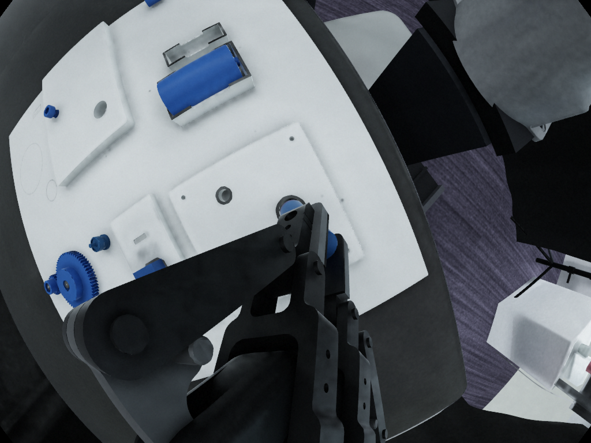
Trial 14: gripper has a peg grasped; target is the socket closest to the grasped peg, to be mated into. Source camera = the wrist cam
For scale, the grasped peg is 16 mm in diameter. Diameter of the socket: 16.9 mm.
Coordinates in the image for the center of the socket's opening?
[291, 210]
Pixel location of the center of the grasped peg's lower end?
[292, 211]
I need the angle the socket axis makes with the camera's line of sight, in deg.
3°
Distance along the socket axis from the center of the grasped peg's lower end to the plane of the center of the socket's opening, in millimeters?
Can't tell exactly when looking along the axis: about 6 to 24 mm. A look from the side would settle it.
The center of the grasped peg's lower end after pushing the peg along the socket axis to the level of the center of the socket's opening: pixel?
[291, 210]
